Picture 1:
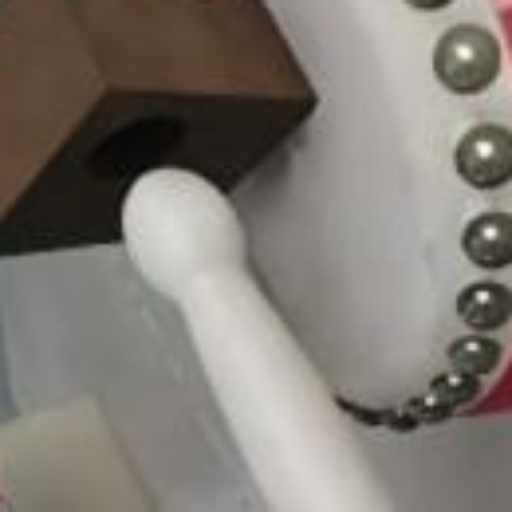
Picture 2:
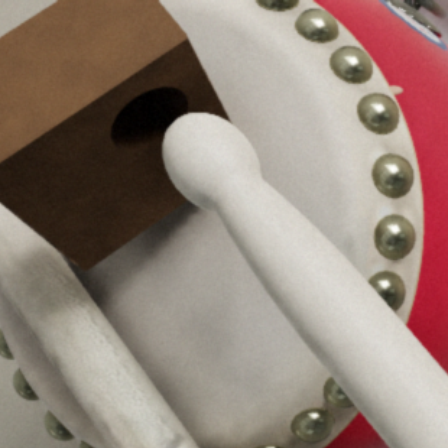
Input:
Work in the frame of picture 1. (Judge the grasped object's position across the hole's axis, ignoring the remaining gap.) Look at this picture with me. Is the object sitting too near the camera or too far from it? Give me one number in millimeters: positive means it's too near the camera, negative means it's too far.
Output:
+5 mm

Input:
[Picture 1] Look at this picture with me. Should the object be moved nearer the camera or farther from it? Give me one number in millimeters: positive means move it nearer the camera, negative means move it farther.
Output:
-5 mm
